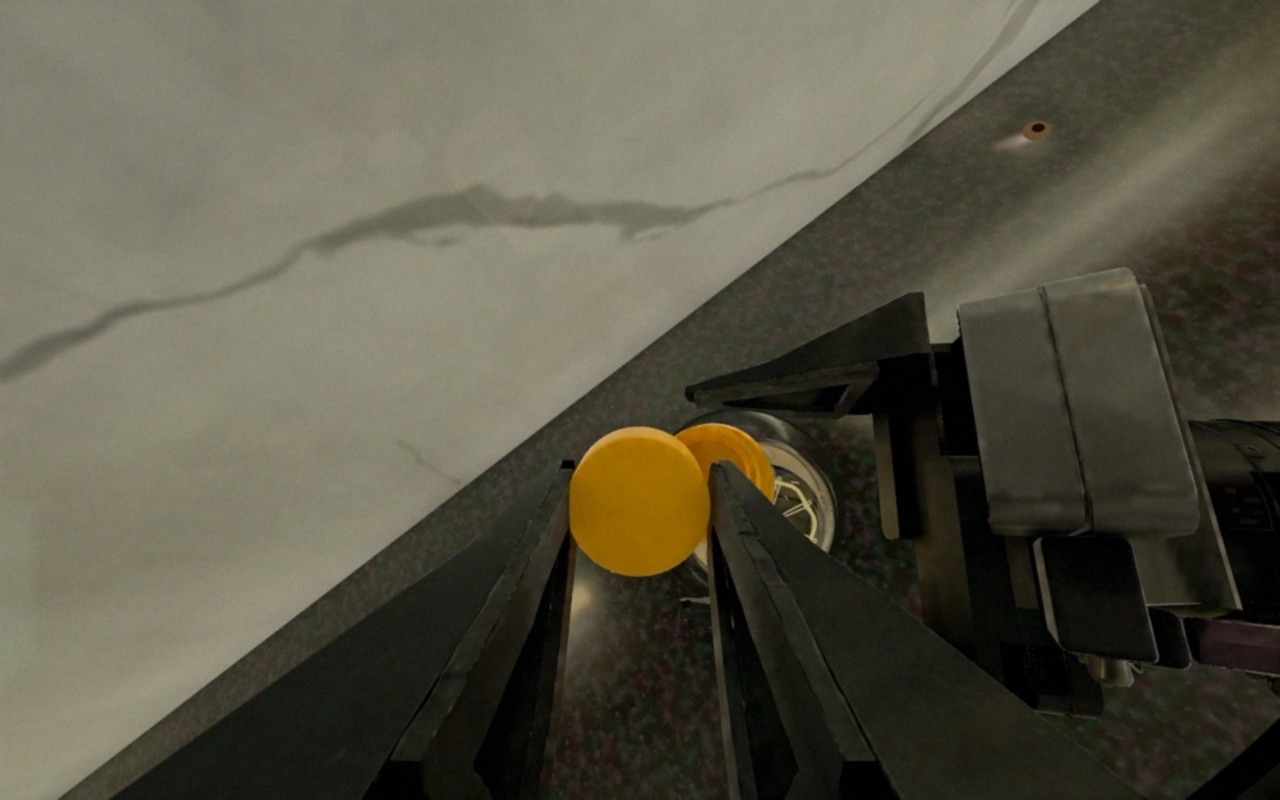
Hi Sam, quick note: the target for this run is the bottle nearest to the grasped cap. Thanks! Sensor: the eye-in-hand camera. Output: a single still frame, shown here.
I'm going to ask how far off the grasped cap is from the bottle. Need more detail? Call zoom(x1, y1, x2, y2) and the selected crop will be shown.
zoom(440, 350, 790, 700)
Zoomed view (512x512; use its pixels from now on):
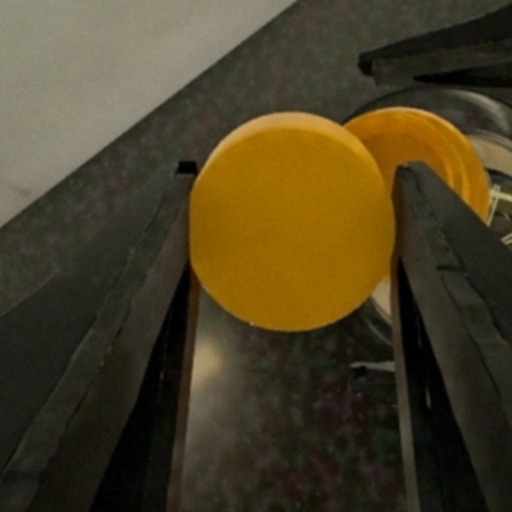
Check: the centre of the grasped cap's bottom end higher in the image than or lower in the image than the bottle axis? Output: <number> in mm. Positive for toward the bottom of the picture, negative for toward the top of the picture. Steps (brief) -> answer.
Leading end at (291, 206), bottle at (385, 182)
Gap along the axis ≈ 12.3 mm
Pushed straight on, it lands at (313, 214)
Its miss has a component of 29.7 px toward the bottom of the picture
Scale that way ≈ 6.02 px/mm
Offset = 29.7 / 6.02 = 4.9 mm
Answer: 4.9
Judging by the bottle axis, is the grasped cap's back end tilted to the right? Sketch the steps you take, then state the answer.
Leading end at (291, 206)
10 mm back along its center line: (289, 225)
If it were straight, that would be at (269, 198)
The difference has a component of 18.1 px to the right
At about 6.85 px/mm, that's 18.1 / 6.85 = 2.6 mm
Its back end leans asin(2.6 / 10) = 15° that way, so its leading end points to the left
Answer: Yes
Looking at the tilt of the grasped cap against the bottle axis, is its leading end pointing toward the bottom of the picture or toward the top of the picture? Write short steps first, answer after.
Leading end at (291, 206)
10 mm back along its center line: (289, 225)
If it were straight, that would be at (269, 198)
The difference has a component of 27.4 px toward the bottom of the picture
At about 7.33 px/mm, that's 27.4 / 7.33 = 3.7 mm
Its back end leans asin(3.7 / 10) = 22° that way, so its leading end points toward the top of the picture
Answer: Up
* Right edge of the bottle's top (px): (463, 178)
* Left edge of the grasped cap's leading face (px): (196, 216)
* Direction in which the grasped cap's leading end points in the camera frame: [0.01, -0.07, 1.00]
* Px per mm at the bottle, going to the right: 6.0
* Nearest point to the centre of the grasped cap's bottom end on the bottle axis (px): (371, 170)
